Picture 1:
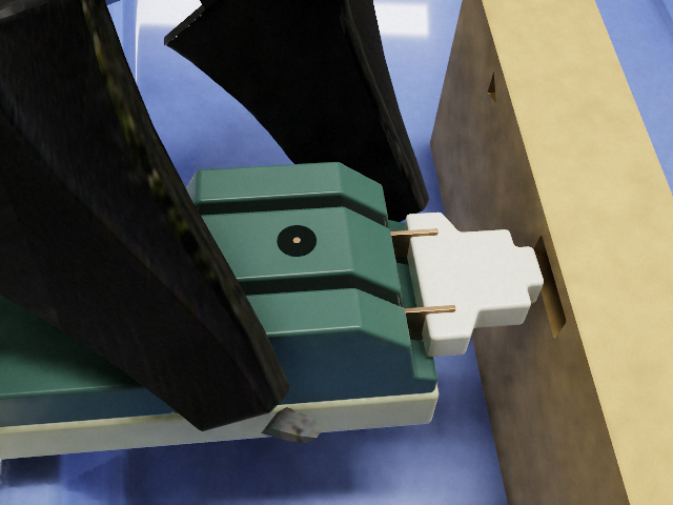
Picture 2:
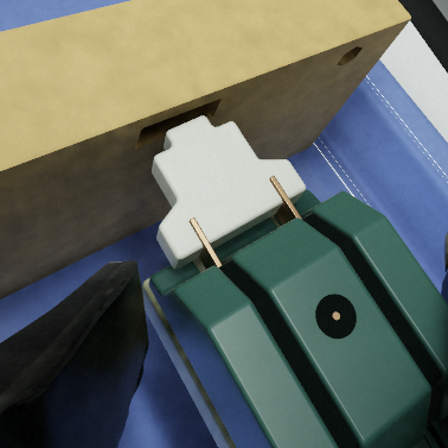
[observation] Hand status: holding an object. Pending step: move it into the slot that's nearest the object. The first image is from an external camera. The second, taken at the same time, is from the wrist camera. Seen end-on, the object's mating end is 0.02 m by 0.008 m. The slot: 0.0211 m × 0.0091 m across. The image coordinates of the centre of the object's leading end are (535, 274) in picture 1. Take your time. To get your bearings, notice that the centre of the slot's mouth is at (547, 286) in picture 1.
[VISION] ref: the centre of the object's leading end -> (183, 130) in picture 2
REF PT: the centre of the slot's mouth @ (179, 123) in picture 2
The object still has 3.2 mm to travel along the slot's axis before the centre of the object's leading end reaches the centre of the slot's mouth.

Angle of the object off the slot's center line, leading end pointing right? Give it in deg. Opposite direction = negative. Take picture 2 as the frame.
1
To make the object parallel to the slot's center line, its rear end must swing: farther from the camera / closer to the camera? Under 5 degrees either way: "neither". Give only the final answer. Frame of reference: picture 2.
neither
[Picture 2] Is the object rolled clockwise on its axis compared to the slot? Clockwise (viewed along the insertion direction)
no
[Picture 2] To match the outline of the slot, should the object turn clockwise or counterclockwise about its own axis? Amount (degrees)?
clockwise, 7 degrees
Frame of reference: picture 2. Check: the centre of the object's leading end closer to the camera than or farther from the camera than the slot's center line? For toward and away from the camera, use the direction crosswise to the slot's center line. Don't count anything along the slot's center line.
closer
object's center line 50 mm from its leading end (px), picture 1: (301, 290)
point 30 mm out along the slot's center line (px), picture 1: (411, 298)
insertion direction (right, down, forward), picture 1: [0.99, -0.08, 0.09]
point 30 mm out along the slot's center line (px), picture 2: (249, 232)
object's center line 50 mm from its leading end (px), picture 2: (306, 330)
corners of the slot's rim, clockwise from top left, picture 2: (141, 128), (222, 97), (212, 118), (134, 149)
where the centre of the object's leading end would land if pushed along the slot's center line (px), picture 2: (176, 118)
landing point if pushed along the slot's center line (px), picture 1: (549, 273)
